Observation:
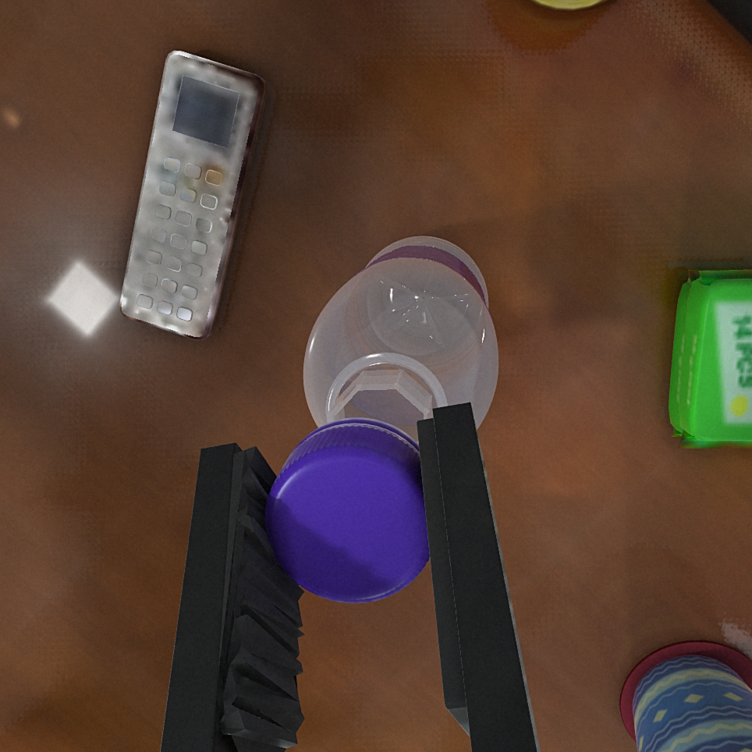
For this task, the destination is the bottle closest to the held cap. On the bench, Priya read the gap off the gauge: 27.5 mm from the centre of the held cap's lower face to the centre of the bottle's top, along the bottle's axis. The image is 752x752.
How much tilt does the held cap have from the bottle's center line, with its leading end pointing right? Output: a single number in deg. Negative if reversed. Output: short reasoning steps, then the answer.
Leading end at [360, 490]
10 mm back along its center line: [353, 513]
If it were straight, that would be at [353, 512]
The difference has a component of 0.7 px right
At about 5.62 px/mm, that's 0.7 / 5.62 = 0.1 mm
Its back end leans asin(0.1 / 10) = 1° that way, so its leading end points left
So: -1

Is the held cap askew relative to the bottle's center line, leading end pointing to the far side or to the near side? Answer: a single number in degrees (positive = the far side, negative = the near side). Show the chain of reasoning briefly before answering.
If it were straight, the held cap would be seen about 25° from end-on
It's seen about 25° from end-on
Its back end leans 25 - 25 = 0°
So: 0

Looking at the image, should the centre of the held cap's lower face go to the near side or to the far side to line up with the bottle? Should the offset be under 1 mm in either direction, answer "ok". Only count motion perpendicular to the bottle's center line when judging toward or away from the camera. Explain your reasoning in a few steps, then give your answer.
Leading end at [360, 490], bottle at [379, 433]
Gap along the axis ≈ 27.5 mm
Pushed straight on, it lands at [376, 442]
Its miss has a component of 9.6 px to the far side
Scale that way ≈ 4.12 px/mm
Offset = 9.6 / 4.12 = 2.3 mm
So: near side

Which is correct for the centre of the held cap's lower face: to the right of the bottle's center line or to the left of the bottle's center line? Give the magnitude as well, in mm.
left, 0.1 mm
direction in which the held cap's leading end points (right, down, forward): [0.07, -0.28, 0.96]
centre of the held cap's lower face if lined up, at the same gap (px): [364, 479]
